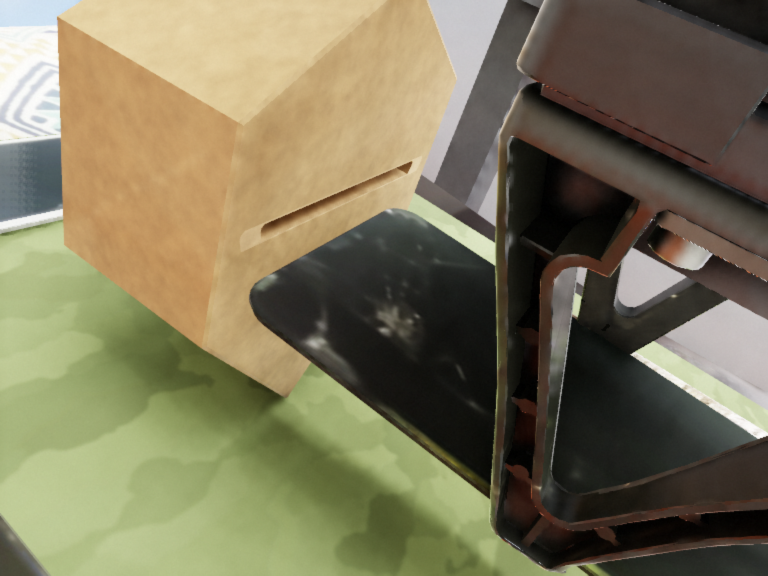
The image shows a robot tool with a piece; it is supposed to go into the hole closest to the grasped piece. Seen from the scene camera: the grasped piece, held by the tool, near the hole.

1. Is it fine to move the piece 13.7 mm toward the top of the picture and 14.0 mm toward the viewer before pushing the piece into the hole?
No. That move goes the wrong way. Tilt the piece's tail end 3° toward the top of the picture and 3° toward the viewer, pivoting on its leading end. Move the piece 13.7 mm toward the top of the picture and 14.0 mm away from the viewer. Then slide it straight in.

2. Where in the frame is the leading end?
(331, 242)

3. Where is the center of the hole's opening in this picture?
(349, 194)

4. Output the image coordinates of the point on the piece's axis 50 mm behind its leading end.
(493, 355)

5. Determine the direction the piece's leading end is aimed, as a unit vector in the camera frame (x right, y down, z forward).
[-0.80, -0.56, 0.22]

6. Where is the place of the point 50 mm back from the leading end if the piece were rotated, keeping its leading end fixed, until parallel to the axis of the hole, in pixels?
(498, 346)

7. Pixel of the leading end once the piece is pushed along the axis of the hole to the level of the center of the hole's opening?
(305, 226)
